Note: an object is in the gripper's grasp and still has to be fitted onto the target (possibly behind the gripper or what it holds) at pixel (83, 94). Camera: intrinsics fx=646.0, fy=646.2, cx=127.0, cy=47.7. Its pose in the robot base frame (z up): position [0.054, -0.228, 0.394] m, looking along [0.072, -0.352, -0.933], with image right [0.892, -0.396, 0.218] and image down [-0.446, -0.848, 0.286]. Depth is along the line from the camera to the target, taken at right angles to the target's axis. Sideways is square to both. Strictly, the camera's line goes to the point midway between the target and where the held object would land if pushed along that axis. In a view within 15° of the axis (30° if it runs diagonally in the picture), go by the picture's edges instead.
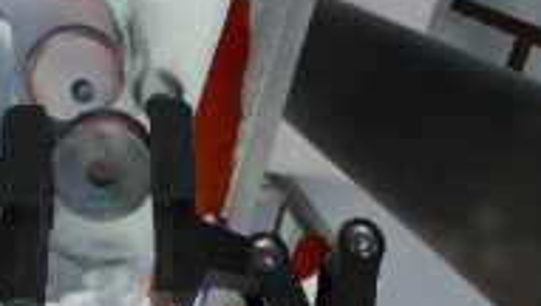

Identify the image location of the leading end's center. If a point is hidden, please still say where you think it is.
(105, 156)
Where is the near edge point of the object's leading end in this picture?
(87, 110)
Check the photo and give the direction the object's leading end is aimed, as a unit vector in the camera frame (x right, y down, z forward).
[0.03, -0.22, 0.97]
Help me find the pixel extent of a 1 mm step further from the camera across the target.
3.7
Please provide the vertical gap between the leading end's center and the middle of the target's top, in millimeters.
30 mm
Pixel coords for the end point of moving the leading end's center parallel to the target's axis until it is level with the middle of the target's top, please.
(82, 103)
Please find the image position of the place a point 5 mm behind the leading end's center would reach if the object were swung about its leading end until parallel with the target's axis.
(109, 167)
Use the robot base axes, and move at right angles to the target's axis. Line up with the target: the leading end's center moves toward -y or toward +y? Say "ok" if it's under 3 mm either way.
ok
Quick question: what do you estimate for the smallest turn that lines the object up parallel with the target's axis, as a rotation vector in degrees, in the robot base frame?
[10, 11, 0]
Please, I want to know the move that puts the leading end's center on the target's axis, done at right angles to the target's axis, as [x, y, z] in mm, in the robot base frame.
[1.1, 2.0, 0.0]
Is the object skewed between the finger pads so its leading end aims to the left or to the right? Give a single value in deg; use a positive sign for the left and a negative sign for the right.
-1
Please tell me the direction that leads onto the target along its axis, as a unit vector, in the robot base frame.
[0.00, 0.00, -1.00]
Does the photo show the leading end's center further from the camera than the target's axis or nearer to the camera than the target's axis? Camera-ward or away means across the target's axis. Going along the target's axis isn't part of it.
further
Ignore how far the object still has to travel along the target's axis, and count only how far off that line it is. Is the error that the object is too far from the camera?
Yes
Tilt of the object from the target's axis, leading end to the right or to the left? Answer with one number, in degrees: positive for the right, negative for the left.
12
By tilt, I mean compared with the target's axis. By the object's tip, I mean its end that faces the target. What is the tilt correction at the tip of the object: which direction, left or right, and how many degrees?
Left, 12°
